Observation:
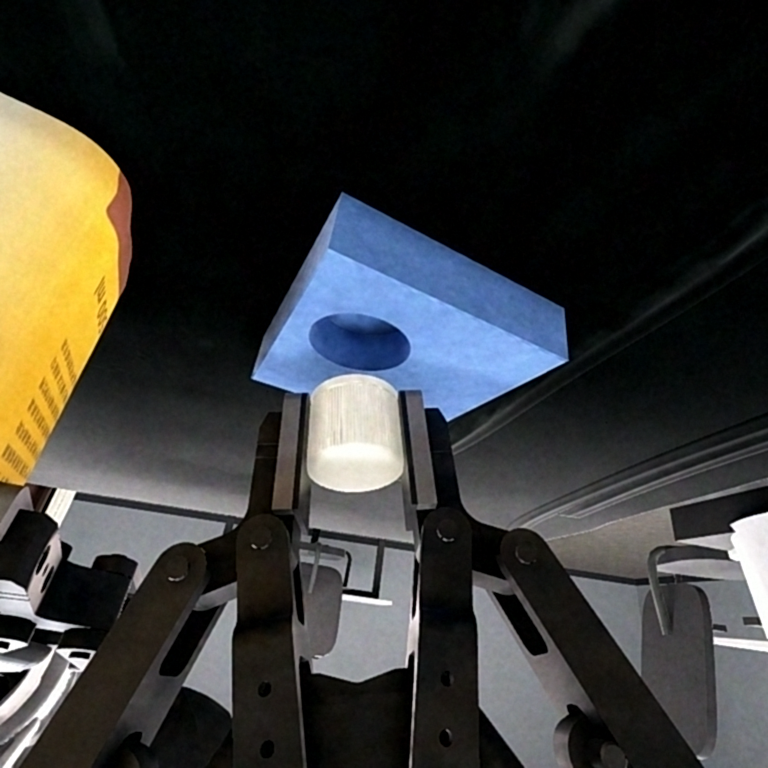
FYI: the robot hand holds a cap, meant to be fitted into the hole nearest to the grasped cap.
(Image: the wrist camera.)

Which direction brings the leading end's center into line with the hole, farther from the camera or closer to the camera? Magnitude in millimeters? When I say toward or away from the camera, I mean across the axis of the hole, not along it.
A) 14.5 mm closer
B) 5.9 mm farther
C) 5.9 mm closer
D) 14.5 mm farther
A
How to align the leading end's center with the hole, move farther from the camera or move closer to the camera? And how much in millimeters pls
closer, 14.5 mm
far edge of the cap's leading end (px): (351, 426)
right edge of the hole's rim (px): (409, 354)
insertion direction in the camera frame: [0.12, -0.88, 0.46]
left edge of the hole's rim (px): (308, 335)
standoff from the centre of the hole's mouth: 13.1 mm
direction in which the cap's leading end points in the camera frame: [-0.06, -0.78, 0.63]
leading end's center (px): (354, 402)
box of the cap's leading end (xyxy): [310, 374, 398, 426]
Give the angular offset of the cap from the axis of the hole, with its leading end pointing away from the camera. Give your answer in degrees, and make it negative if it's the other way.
12
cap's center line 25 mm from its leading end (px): (356, 470)
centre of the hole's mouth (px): (359, 345)
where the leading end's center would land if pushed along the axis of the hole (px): (360, 368)
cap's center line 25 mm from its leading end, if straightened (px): (341, 476)
